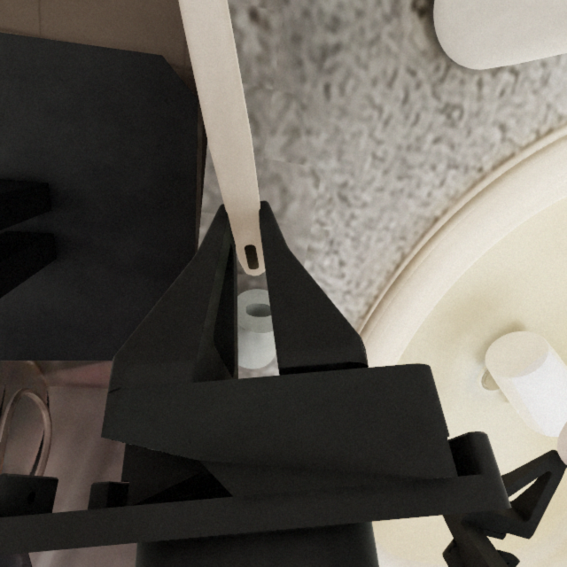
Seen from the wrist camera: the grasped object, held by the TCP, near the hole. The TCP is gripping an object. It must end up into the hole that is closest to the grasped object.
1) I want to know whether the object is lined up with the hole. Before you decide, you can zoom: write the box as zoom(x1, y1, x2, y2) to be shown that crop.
zoom(180, 210, 330, 360)
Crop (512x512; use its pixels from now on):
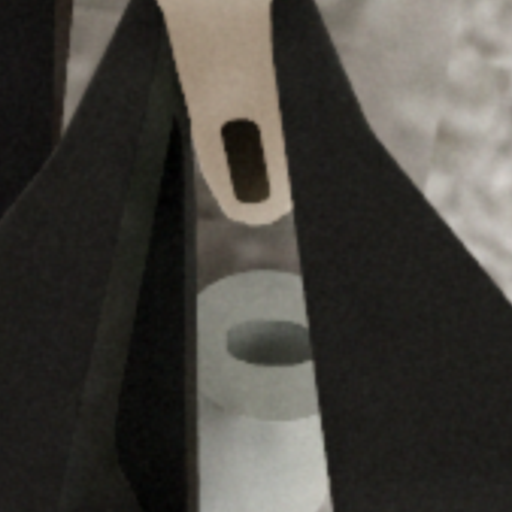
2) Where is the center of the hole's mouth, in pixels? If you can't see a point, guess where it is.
(272, 342)
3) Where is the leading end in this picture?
(259, 215)
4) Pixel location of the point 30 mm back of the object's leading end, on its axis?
(232, 73)
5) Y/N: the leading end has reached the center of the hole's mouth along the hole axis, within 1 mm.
No
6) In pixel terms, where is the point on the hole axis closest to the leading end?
(294, 231)
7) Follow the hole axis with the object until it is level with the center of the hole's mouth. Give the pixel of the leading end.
(241, 326)
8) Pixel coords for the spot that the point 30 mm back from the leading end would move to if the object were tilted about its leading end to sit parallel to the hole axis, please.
(288, 44)
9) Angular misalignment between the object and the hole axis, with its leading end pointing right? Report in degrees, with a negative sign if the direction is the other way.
11
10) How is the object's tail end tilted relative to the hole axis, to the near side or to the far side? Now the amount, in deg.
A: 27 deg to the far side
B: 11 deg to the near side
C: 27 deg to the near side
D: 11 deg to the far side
B
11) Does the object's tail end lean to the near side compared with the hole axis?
Yes
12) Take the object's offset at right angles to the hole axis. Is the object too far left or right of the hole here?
left
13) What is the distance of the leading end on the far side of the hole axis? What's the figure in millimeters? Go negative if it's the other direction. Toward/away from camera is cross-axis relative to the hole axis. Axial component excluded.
1.8
